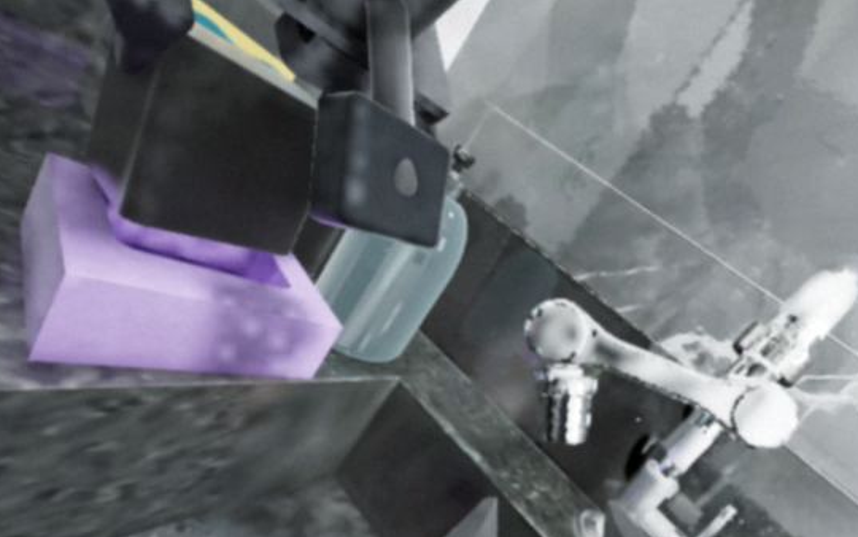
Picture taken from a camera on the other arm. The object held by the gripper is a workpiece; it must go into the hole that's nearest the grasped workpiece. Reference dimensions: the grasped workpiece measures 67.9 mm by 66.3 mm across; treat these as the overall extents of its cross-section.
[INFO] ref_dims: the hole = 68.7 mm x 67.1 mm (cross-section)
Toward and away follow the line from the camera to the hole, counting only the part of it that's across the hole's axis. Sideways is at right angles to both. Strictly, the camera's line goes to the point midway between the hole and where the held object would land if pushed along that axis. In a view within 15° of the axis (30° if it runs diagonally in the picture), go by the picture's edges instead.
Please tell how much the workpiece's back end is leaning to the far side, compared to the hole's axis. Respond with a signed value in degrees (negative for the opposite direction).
-2

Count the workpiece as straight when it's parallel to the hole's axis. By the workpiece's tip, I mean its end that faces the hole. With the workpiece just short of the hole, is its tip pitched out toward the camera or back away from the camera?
Back away from the camera

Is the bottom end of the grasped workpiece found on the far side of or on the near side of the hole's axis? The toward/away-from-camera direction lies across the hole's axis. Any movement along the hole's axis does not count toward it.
Far side

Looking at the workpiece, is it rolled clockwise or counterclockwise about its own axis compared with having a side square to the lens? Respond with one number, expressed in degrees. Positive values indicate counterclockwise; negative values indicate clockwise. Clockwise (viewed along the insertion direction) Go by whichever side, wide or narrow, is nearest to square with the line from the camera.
21

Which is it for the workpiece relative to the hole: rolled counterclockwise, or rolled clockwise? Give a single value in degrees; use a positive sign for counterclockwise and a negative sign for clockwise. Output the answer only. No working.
7

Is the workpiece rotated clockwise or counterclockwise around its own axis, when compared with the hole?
Counterclockwise

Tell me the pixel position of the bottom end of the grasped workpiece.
(197, 211)

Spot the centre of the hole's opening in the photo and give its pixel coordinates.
(204, 240)

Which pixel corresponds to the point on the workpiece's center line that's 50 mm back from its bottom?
(226, 127)

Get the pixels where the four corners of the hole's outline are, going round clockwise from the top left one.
(98, 180), (260, 237), (294, 291), (116, 245)

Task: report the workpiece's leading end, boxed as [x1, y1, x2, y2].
[79, 154, 294, 258]

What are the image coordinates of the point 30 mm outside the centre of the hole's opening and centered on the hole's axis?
(228, 194)

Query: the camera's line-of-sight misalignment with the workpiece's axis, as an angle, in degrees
68 deg

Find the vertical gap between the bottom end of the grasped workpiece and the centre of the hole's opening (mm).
10.4 mm

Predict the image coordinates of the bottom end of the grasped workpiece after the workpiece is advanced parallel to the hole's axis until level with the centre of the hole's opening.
(190, 227)
